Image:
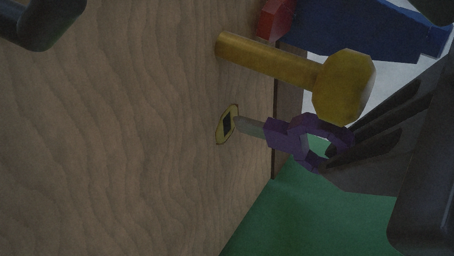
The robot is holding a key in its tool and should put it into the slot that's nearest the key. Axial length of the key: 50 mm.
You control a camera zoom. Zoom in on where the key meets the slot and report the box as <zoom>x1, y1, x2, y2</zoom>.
<zoom>170, 50, 300, 180</zoom>
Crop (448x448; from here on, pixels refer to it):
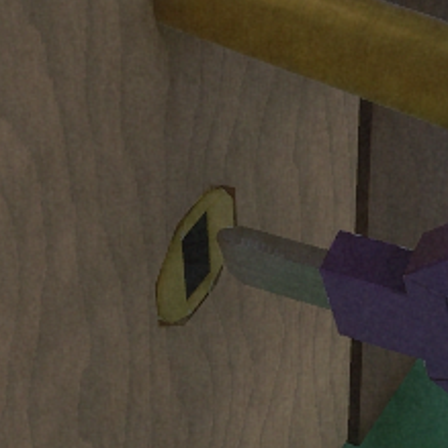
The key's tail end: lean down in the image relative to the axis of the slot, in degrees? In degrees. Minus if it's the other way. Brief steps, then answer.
Leading end at (223, 249)
20 mm back along its center line: (376, 293)
If it were straight, that would be at (371, 314)
The difference has a component of 20.8 px up in the image
At about 8.69 px/mm, that's 20.8 / 8.69 = 2.4 mm
Its tail end leans asin(2.4 / 20) = 7° that way, so its leading end points down in the image
Final answer: -7
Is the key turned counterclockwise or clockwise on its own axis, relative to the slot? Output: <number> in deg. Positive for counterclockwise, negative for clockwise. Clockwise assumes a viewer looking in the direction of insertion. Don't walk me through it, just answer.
12
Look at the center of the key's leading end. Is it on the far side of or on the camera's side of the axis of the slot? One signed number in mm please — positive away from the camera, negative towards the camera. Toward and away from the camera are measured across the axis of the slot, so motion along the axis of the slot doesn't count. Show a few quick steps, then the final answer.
Leading end at (223, 249), slot at (196, 256)
Gap along the axis ≈ 6.1 mm
Pushed straight in, it lands at (180, 231)
Its miss has a component of 24.9 px towards the camera
Scale that way ≈ 3.06 px/mm
Offset = 24.9 / 3.06 = 8.1 mm
Final answer: -8.1
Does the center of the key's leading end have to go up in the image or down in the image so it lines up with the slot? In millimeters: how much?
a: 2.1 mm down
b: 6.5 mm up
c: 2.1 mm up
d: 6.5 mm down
a
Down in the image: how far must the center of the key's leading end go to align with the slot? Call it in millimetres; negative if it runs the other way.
2.1
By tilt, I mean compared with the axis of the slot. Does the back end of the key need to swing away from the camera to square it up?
Yes
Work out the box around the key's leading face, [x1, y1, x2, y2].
[211, 222, 234, 276]
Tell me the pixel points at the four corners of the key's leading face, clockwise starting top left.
(219, 222), (234, 261), (226, 276), (211, 237)
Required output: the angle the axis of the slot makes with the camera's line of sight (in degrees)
68
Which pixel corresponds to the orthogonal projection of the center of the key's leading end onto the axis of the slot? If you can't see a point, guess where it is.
(237, 274)
